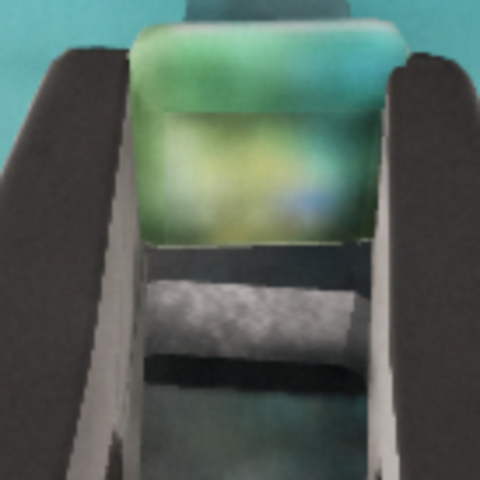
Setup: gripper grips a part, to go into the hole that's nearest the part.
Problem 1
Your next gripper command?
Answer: Twist the part 5.2° clockwise, as seen from its tail end. Shift the part 1 mm to the far side. Then push it straight in.
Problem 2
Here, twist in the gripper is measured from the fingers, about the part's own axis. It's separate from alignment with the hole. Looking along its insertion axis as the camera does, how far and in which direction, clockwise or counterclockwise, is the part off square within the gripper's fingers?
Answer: It's 5.3° counterclockwise off square in the fingers.
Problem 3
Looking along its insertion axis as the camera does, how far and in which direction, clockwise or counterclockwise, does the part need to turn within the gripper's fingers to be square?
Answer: It needs to turn 5.3° clockwise in the fingers.
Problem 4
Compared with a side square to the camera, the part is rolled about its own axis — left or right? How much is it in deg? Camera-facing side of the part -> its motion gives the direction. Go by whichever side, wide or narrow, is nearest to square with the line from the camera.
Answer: right, 6.6°
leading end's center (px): (259, 218)
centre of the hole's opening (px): (255, 338)
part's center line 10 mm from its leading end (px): (268, 98)
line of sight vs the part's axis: 30.5°
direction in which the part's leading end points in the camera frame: [-0.02, 0.60, 0.80]
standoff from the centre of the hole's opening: 13 mm
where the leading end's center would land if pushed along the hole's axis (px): (243, 352)
